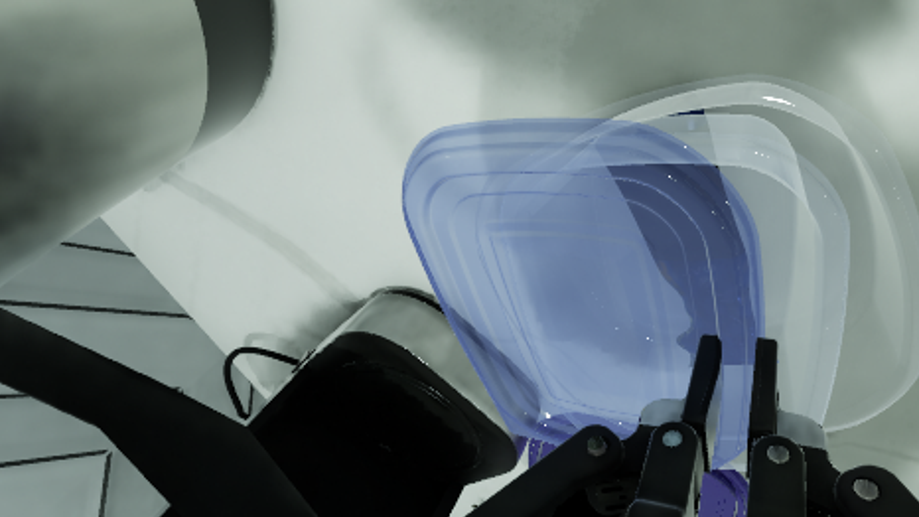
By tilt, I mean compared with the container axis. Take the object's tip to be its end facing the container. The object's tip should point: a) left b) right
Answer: a

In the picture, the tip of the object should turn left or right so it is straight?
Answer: left

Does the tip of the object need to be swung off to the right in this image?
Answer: No.

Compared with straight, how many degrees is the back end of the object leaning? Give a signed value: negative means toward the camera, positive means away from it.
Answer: +5°

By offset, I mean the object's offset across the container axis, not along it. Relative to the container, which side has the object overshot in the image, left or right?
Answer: Left

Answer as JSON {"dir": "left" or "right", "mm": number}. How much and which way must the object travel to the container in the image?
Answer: {"dir": "right", "mm": 27.8}
